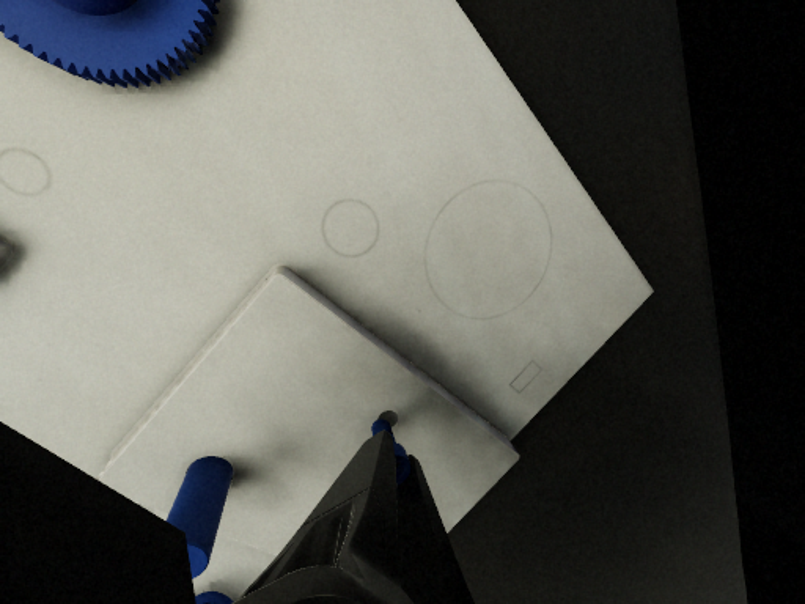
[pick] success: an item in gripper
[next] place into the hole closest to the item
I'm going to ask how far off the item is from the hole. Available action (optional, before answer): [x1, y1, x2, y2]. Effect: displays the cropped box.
[300, 360, 460, 520]
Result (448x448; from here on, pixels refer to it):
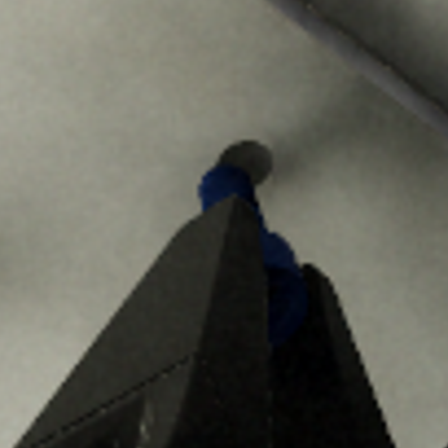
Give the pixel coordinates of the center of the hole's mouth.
(244, 166)
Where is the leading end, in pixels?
(224, 185)
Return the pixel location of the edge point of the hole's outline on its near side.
(237, 143)
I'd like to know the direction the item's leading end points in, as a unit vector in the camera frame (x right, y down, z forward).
[-0.22, -0.20, 0.95]
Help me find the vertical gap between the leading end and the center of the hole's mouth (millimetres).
2 mm
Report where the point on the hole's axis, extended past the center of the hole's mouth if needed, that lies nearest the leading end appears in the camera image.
(247, 174)
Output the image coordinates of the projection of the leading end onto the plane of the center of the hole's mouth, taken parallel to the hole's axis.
(221, 177)
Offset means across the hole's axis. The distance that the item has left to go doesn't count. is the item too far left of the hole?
yes
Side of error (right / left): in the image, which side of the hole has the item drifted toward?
Left
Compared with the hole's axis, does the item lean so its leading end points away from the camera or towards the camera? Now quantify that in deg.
Hard to tell from this view: somewhere between 10° towards and 21° away. A closer look or another angle would help.
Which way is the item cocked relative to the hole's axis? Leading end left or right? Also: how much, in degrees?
Can't tell exactly from this view: somewhere between 9° left and 22° right. A closer look or another angle would help.
